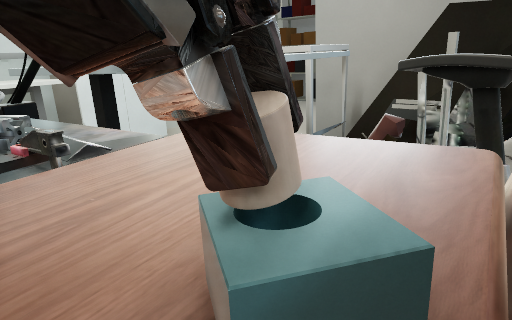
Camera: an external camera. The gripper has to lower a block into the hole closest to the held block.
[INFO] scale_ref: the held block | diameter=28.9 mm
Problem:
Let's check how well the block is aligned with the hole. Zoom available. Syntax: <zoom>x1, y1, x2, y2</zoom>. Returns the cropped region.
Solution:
<zoom>180, 120, 380, 320</zoom>
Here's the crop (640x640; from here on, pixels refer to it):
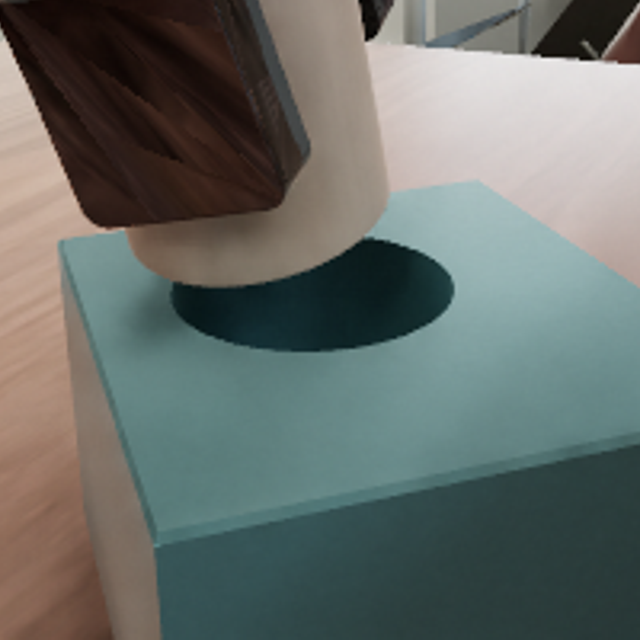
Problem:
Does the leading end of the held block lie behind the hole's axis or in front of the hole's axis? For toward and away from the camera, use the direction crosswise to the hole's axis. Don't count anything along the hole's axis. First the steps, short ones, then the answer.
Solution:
Lower end at (258, 209), hole at (311, 286)
Gap along the axis ≈ 8.3 mm
Pushed straight in, it lands at (261, 280)
Its miss has a component of 7.6 px away from the viewer
Scale that way ≈ 3.78 px/mm
Offset = 7.6 / 3.78 = 2.0 mm
Final answer: behind
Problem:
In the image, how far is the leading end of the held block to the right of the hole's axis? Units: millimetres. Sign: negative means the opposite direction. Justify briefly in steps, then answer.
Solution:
Lower end at (258, 209), hole at (311, 286)
Gap along the axis ≈ 8.3 mm
Pushed straight in, it lands at (261, 280)
Its miss has a component of 49.2 px to the left
Scale that way ≈ 9.13 px/mm
Offset = 49.2 / 9.13 = 5.4 mm
Final answer: -5.4
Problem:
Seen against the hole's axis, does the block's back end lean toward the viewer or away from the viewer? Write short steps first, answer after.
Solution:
If it were straight, the block would be seen about 69° from end-on
It's seen about 59° from end-on
Its back end leans 69 - 59 = 10° toward the viewer, so its lower end points away from the viewer
Final answer: toward
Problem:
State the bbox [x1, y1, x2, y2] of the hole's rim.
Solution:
[171, 234, 453, 351]
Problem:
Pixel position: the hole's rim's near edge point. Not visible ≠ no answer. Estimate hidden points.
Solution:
(317, 352)
